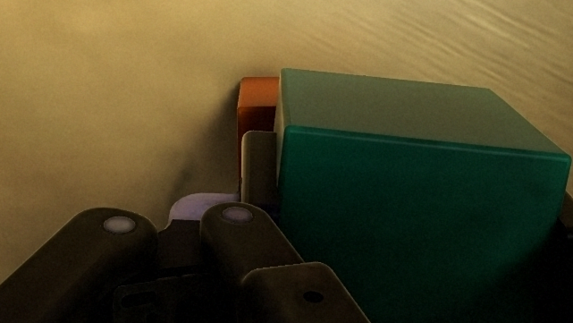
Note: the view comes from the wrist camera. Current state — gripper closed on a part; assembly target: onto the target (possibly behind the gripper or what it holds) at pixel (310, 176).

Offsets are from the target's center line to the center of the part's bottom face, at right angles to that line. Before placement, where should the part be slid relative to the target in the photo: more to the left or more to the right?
It should be slid more to the left.
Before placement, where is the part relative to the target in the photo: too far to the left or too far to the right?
It's too far to the right.
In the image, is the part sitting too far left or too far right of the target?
Right
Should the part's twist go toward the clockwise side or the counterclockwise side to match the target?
counterclockwise
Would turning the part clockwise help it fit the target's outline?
No.
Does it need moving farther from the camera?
Yes.
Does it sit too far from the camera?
No.
